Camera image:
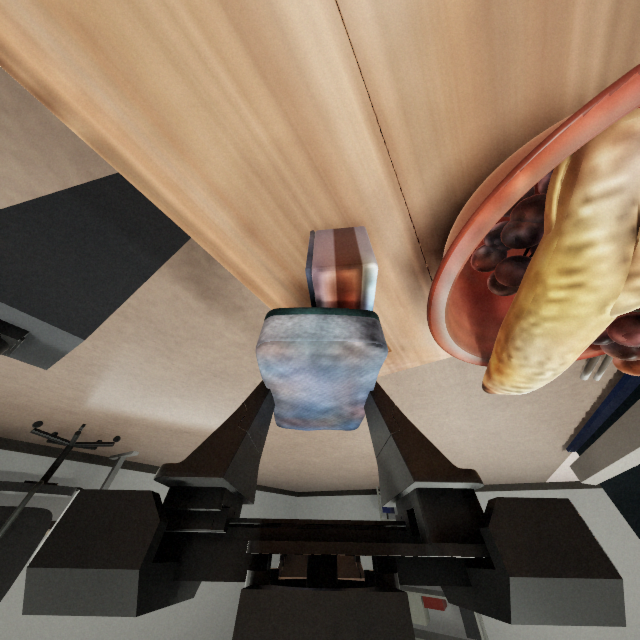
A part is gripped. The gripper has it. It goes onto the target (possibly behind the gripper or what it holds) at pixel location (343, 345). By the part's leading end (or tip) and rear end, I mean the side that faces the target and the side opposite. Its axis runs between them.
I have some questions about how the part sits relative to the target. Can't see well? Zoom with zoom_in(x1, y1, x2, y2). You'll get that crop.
zoom_in(150, 220, 390, 460)
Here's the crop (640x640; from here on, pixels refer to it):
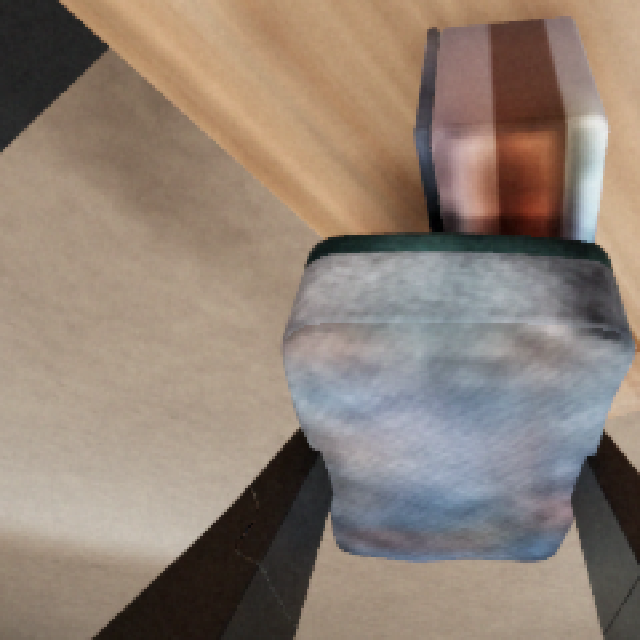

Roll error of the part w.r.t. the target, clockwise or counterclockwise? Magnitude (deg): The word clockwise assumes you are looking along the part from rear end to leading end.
clockwise, 7 degrees

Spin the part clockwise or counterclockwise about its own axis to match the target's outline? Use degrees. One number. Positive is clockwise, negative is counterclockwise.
-7

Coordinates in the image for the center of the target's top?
x=516, y=335

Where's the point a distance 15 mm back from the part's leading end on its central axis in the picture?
x=452, y=432

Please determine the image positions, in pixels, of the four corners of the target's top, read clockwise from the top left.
x=410, y=133, x=612, y=117, x=574, y=445, x=467, y=447

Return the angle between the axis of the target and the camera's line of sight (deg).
53 degrees

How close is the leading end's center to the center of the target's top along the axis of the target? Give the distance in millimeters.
14.6 mm

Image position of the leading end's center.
x=453, y=383

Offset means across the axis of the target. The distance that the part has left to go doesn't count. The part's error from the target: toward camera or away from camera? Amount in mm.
Away from camera, 2.4 mm.

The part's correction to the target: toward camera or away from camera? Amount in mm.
Toward camera, 2.4 mm.

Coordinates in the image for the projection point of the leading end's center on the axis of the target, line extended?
x=519, y=378

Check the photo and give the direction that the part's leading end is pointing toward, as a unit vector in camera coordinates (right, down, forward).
[0.01, -0.67, 0.74]

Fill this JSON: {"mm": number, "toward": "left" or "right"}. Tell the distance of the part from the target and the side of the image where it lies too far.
{"mm": 17.9, "toward": "left"}

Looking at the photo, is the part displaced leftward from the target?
Yes

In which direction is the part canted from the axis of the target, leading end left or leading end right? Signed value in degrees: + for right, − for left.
-1

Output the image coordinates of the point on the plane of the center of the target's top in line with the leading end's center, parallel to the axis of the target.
x=454, y=340

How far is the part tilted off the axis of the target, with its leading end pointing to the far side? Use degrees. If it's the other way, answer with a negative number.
3
